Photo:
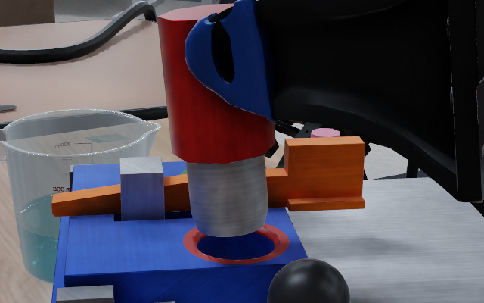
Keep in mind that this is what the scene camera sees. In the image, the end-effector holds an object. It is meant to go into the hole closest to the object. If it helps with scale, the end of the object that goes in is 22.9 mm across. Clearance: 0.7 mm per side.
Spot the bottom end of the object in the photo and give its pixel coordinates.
[231, 224]
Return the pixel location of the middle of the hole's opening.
[236, 240]
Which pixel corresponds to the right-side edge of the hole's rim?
[278, 241]
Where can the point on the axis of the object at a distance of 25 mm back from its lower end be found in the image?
[223, 143]
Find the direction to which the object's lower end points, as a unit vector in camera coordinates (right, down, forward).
[0.08, 0.96, 0.28]
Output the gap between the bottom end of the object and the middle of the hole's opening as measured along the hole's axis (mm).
10
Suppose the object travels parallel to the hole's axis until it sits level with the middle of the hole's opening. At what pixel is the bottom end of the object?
[231, 254]
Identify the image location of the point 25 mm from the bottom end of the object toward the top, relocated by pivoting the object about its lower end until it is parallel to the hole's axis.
[231, 144]
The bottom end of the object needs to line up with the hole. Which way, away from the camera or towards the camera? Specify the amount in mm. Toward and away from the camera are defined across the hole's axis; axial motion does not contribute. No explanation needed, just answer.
10 mm away
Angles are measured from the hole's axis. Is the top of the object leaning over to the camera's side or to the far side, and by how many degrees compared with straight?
To the far side, 3 degrees.
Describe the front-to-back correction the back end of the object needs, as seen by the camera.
Leaning toward the camera
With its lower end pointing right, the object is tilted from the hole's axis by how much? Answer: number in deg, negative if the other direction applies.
5
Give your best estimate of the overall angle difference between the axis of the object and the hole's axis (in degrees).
6
